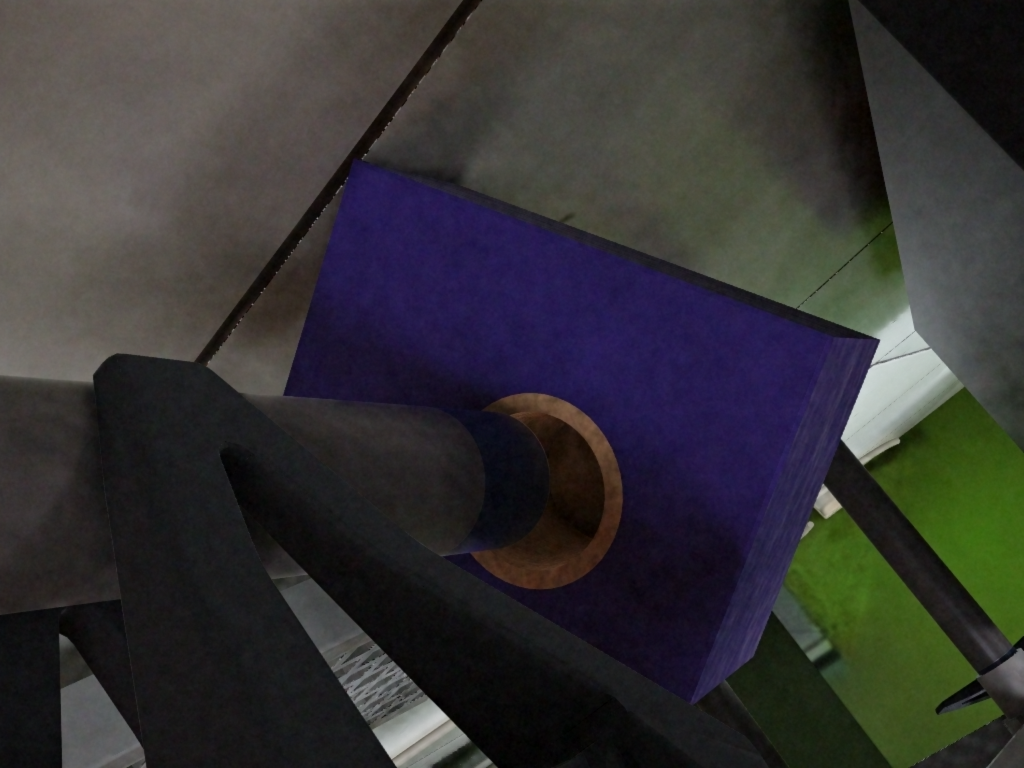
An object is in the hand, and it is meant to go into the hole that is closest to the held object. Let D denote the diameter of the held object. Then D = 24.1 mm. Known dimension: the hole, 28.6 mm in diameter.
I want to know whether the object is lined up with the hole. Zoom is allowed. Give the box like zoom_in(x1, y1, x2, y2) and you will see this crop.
zoom_in(260, 250, 670, 660)
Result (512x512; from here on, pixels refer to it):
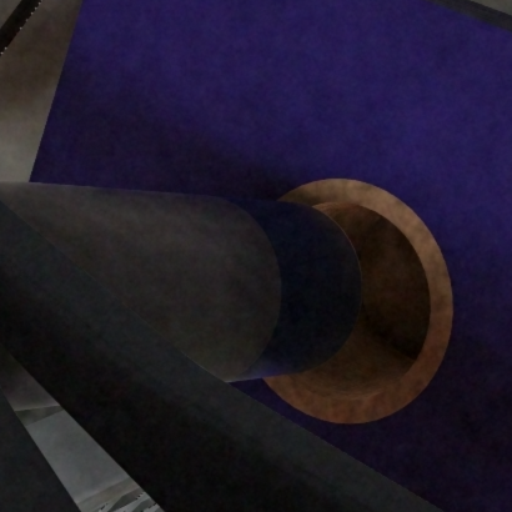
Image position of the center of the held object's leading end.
(288,287)
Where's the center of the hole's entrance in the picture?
(339,301)
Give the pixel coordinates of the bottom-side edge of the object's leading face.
(302,372)
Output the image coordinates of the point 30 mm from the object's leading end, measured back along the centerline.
(163,291)
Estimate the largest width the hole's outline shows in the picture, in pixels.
200 px
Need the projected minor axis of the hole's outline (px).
175 px
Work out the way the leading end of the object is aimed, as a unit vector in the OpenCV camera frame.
[0.49, 0.06, 0.87]
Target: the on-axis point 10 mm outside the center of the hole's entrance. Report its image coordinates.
(306,308)
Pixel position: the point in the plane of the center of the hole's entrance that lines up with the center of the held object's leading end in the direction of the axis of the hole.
(316,281)
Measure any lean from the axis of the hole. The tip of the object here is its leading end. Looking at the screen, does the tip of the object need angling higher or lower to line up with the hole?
Higher
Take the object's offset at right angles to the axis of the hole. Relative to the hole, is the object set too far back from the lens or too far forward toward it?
Too far back from the lens, 3.0 mm.
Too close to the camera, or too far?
Too far.
